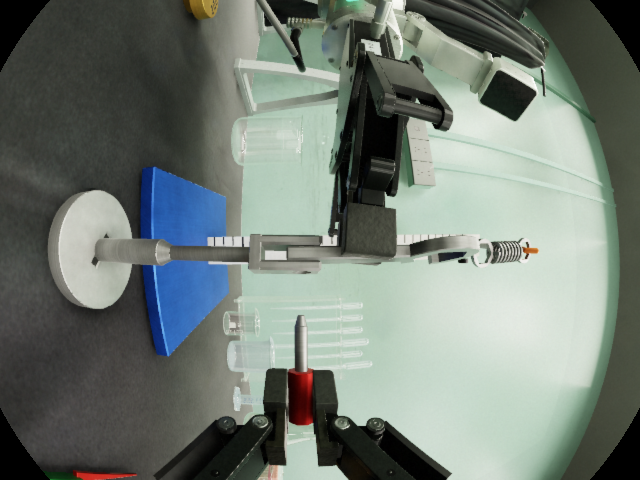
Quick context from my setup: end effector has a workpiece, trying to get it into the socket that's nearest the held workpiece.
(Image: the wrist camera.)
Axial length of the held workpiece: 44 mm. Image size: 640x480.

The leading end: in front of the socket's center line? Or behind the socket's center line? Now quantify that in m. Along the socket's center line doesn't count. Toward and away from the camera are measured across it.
Hard to tell from this view: somewhere between 0.004 m in front and 0.007 m behind. A closer look or another angle would help.

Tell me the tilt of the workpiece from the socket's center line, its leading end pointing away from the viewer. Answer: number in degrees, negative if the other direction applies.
-1.1
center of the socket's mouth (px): (301, 272)
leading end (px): (301, 315)
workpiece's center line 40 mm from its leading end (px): (301, 412)
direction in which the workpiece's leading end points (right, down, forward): [0.00, -0.97, 0.25]
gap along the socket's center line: 0.016 m
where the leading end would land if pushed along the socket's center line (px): (301, 273)
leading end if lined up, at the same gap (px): (301, 315)
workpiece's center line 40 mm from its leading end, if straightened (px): (302, 413)
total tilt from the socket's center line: 1.2°
